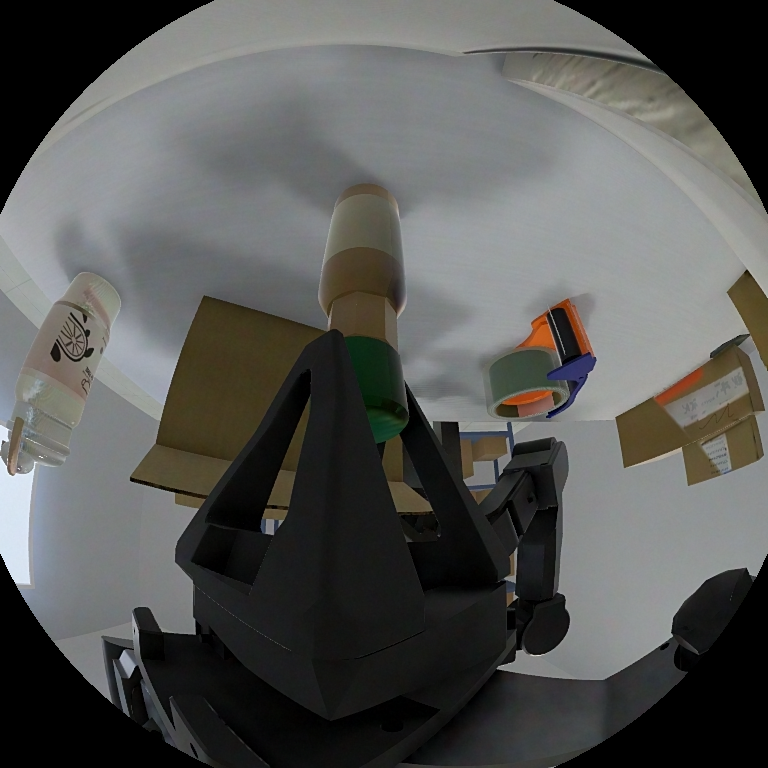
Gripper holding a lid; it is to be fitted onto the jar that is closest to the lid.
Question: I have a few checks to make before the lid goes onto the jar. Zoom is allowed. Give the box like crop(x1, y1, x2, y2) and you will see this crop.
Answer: crop(280, 310, 430, 460)
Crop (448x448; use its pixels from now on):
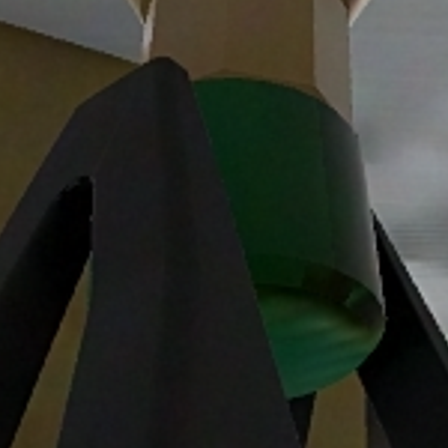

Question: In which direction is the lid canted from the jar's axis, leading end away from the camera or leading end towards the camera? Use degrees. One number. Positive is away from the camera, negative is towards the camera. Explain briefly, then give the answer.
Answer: If it were straight, the lid would be seen about 61° from end-on
It's seen about 52° from end-on
Its rear end leans 61 - 52 = 9° towards the camera, so its leading end points away from the camera
Answer: 9

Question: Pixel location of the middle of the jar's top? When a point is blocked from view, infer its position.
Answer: (239, 137)

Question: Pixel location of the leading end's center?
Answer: (230, 172)

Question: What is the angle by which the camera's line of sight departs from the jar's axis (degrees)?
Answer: 58

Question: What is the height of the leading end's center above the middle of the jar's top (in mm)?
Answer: 5.1

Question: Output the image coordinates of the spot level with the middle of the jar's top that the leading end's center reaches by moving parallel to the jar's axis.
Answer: (232, 135)

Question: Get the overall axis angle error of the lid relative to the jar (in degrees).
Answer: 9
